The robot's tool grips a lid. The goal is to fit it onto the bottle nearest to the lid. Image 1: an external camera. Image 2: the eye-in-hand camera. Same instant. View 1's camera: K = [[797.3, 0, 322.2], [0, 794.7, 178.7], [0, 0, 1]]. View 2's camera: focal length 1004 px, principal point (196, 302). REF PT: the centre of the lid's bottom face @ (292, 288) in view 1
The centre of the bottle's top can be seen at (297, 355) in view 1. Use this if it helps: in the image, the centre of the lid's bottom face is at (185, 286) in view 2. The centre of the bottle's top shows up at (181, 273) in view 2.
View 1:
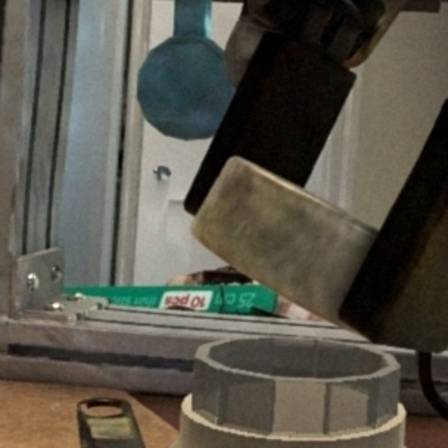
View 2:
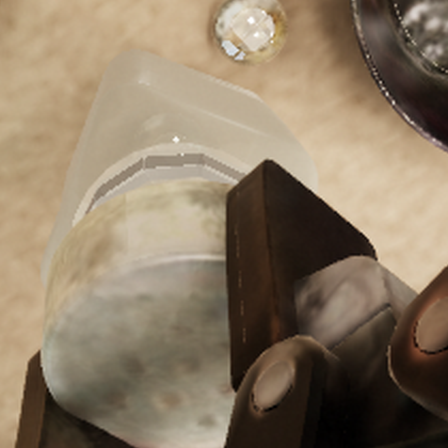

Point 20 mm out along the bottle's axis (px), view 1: (304, 239)
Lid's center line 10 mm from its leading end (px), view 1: (320, 237)
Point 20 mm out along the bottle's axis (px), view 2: (185, 316)
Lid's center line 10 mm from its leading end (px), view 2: (188, 336)
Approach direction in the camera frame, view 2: [-0.04, -0.33, 0.94]
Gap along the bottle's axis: 11.5 mm
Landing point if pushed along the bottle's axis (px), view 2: (182, 263)
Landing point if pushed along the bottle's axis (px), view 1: (288, 354)
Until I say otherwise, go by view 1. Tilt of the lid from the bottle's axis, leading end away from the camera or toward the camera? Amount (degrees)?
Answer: Toward, 1 degree
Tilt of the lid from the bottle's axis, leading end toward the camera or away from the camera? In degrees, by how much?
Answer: Toward, 1 degree
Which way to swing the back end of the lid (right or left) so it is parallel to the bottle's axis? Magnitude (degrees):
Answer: Left, 26 degrees
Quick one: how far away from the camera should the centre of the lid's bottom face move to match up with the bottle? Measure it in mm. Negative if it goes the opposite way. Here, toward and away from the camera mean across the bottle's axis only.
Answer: -0.2
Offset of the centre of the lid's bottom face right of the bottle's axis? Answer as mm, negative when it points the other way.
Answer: -1.5
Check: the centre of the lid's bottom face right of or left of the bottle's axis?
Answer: Left
